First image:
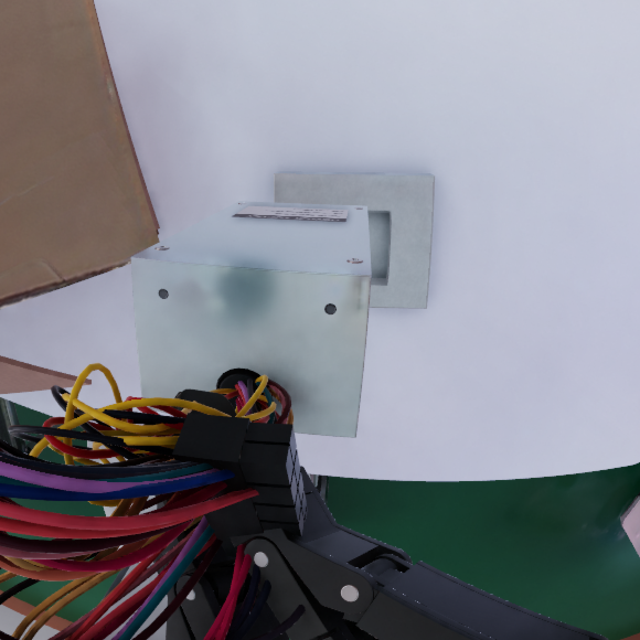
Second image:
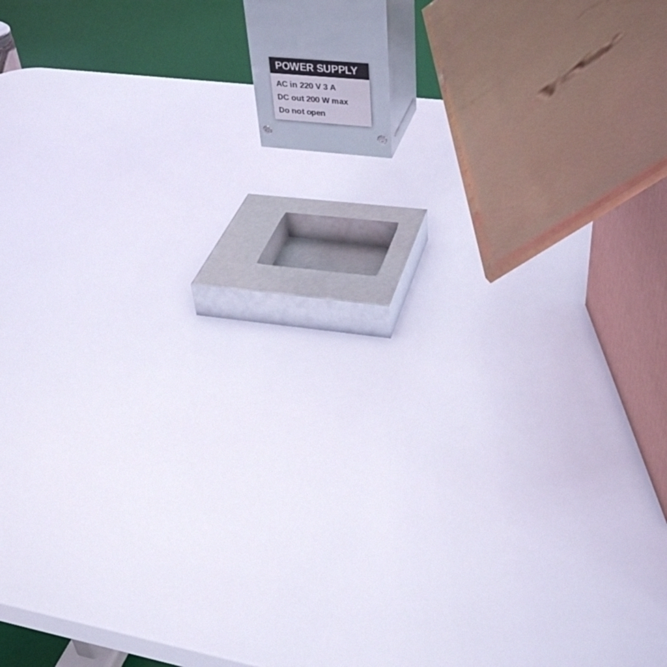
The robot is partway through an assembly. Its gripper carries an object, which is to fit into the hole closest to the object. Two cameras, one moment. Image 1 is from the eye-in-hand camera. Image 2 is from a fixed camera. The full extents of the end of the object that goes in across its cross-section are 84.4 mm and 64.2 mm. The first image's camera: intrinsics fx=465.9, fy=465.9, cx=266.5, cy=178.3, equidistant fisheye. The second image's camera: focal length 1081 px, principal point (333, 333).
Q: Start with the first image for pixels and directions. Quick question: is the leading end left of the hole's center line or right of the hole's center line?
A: left
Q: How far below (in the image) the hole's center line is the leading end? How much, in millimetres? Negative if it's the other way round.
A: -21.1
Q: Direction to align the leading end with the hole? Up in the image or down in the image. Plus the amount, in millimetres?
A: down, 21.1 mm
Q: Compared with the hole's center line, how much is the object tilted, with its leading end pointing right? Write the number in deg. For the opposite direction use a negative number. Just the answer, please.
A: 0
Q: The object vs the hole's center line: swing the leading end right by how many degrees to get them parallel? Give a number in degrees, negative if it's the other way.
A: 0
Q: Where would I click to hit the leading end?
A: (301, 251)
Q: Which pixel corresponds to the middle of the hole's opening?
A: (340, 247)
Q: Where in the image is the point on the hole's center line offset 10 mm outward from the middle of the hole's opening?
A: (339, 250)
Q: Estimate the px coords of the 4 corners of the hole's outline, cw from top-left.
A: (291, 208), (391, 210), (388, 285), (290, 282)
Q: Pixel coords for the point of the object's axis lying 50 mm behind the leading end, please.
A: (289, 273)
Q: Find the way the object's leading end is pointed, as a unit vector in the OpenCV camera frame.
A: [0.20, -0.09, 0.98]
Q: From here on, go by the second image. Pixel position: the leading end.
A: (340, 127)
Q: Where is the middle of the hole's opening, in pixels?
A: (328, 242)
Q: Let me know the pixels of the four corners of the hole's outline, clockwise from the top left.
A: (284, 212), (399, 222), (377, 276), (255, 263)
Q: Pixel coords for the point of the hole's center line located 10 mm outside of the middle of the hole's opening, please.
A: (327, 230)
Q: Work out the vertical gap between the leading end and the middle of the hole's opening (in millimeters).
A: 103.4 mm
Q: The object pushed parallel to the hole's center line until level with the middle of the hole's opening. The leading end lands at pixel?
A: (350, 262)
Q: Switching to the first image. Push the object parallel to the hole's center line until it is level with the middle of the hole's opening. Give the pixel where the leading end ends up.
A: (315, 223)
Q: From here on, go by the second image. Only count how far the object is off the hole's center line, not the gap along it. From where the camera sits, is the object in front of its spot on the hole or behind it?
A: in front
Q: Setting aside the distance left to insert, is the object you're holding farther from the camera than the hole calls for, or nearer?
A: Nearer
